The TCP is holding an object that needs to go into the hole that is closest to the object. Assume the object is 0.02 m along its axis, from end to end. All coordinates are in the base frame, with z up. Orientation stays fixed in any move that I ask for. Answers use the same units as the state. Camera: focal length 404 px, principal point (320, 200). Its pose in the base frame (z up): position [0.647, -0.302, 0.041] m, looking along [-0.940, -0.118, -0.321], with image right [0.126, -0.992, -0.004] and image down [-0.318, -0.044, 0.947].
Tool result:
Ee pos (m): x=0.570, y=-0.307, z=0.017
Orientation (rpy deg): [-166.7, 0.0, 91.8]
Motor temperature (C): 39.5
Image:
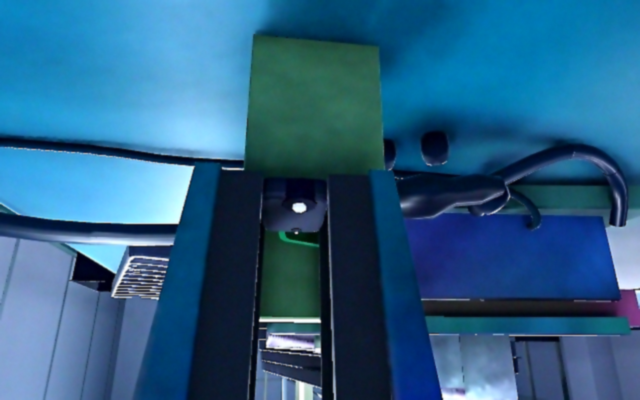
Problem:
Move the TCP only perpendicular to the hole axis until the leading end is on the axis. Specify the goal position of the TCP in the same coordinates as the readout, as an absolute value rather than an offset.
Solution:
x=0.570, y=-0.313, z=0.017
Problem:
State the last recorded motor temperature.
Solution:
39.5 C
